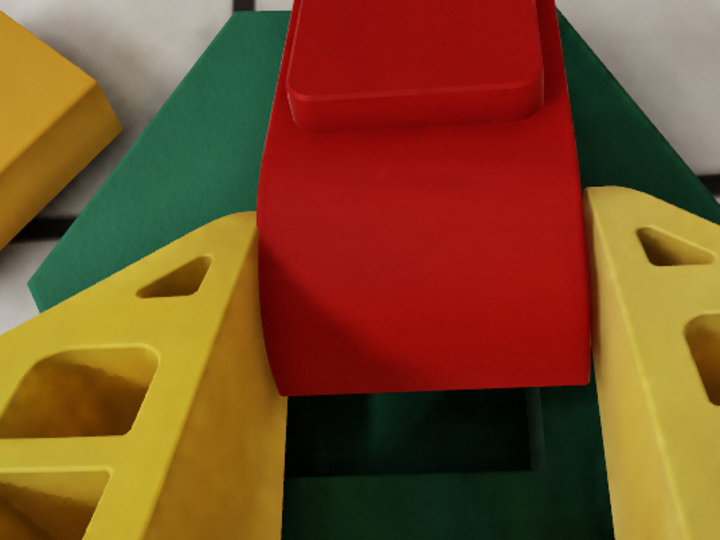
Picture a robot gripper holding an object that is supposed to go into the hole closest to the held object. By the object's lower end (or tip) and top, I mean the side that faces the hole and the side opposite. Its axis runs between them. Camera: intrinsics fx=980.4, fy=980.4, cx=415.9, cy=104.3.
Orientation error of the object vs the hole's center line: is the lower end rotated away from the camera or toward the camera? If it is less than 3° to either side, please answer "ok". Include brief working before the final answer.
Lower end at (434, 215)
20 mm back along its center line: (417, 88)
If it were straight, that would be at (438, 139)
The difference has a component of 56.3 px away from the camera
At about 8.43 px/mm, that's 56.3 / 8.43 = 6.7 mm
Its top leans asin(6.7 / 20) = 20° that way, so its lower end points toward the camera
Final answer: Toward
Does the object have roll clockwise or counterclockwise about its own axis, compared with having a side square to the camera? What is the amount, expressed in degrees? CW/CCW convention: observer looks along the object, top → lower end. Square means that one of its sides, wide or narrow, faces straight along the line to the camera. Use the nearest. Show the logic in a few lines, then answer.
Across its lower end, its midline runs from (303, 222) to (567, 208)
Square to the camera, that would run from (302, 232) to (565, 197)
So it's rolled about 6° clockwise
Final answer: Clockwise, 6°
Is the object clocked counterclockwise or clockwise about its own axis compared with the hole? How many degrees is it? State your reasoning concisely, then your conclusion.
Across its lower end, its midline runs from (303, 222) to (567, 208)
Matched to the hole, that would run from (302, 225) to (567, 205)
So it's rolled about 2° clockwise
Final answer: Clockwise, 2°
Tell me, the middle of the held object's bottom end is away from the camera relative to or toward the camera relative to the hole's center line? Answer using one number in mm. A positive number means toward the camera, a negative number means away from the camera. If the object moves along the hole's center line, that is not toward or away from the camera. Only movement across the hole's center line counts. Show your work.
Lower end at (434, 215), hole at (401, 272)
Gap along the axis ≈ 11.3 mm
Pushed straight in, it lands at (431, 249)
Its miss has a component of 24.4 px away from the camera
Scale that way ≈ 7.37 px/mm
Offset = 24.4 / 7.37 = 3.3 mm
Final answer: -3.3
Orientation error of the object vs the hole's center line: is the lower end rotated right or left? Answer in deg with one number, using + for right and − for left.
+7
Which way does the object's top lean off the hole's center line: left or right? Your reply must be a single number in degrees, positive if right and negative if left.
-7
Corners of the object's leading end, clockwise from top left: (321, 93), (551, 79), (590, 384), (278, 396)
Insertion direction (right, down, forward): [-0.01, 0.49, 0.87]
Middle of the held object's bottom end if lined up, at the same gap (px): (400, 240)
